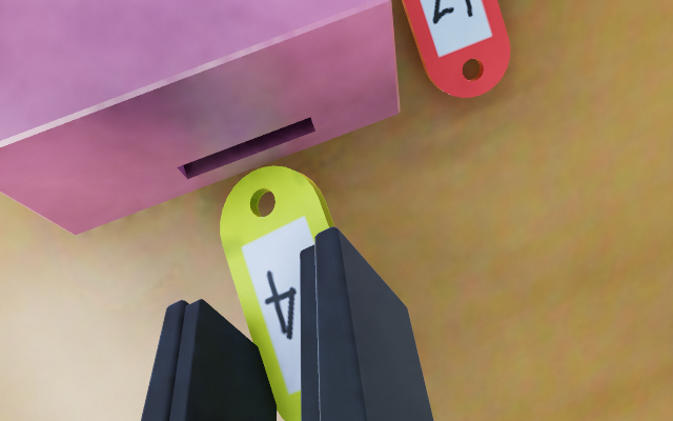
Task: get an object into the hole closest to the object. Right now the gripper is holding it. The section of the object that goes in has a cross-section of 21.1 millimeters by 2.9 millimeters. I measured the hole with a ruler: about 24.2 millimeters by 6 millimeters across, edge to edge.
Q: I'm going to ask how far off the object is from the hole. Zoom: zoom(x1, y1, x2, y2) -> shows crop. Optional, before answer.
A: zoom(130, 30, 410, 310)
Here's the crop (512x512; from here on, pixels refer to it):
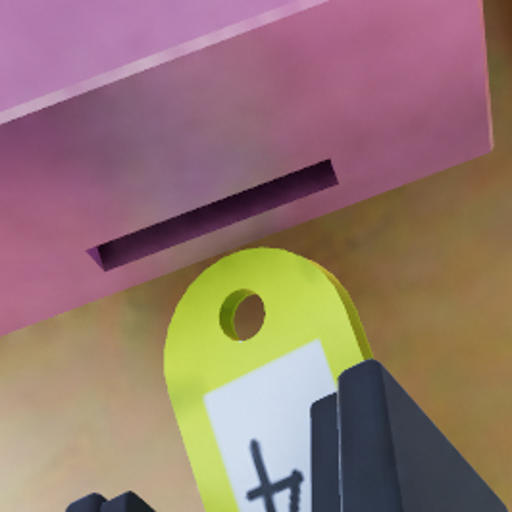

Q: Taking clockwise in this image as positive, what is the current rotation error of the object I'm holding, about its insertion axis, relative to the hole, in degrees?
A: -19°

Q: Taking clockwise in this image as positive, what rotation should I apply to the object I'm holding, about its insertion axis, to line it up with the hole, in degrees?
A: +19°

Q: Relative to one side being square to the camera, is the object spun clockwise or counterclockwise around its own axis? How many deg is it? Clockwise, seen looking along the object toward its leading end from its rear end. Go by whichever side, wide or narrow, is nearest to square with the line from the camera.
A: 25° counterclockwise

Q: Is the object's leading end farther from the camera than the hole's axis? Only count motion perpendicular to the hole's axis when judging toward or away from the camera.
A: Yes

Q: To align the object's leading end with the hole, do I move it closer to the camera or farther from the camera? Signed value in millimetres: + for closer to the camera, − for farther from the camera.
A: 11

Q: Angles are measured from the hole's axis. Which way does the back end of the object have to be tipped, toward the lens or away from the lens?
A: Toward the lens
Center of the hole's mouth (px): [214, 216]
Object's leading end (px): [229, 260]
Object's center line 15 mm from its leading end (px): [275, 394]
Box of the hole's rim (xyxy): [84, 158, 339, 272]
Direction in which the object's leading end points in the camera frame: [-0.33, -0.90, 0.29]

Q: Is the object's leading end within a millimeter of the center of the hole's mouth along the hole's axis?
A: Yes
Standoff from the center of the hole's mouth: 0 mm
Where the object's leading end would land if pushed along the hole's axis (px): [229, 260]
